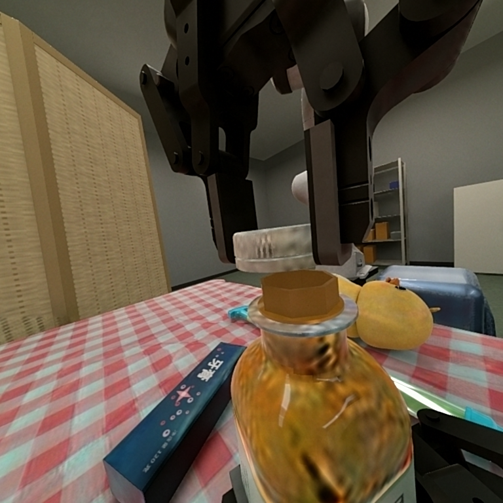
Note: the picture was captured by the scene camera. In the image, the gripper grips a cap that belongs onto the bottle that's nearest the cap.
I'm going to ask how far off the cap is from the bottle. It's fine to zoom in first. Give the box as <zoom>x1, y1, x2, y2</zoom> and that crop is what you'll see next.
<zoom>190, 160, 350, 320</zoom>
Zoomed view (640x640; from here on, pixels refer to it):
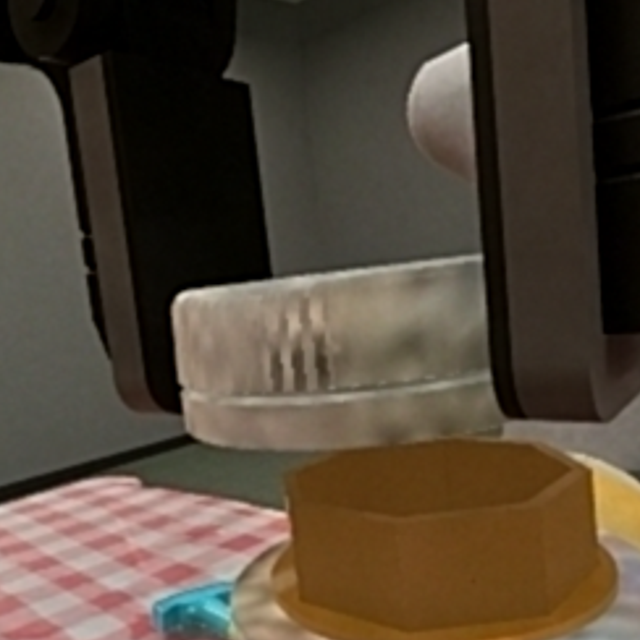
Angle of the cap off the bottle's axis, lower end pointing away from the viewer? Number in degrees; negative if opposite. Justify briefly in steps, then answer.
If it were straight, the cap would be seen about 80° from end-on
It's seen about 79° from end-on
Its top leans 80 - 79 = 1° toward the viewer, so its lower end points away from the viewer
So: 1
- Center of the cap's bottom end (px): (364, 405)
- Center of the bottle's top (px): (423, 469)
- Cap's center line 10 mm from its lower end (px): (353, 306)
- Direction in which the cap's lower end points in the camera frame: [0.12, 0.99, 0.11]
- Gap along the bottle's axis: 7.2 mm
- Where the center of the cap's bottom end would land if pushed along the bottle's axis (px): (372, 475)
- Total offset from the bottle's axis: 5.2 mm
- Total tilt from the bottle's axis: 0°
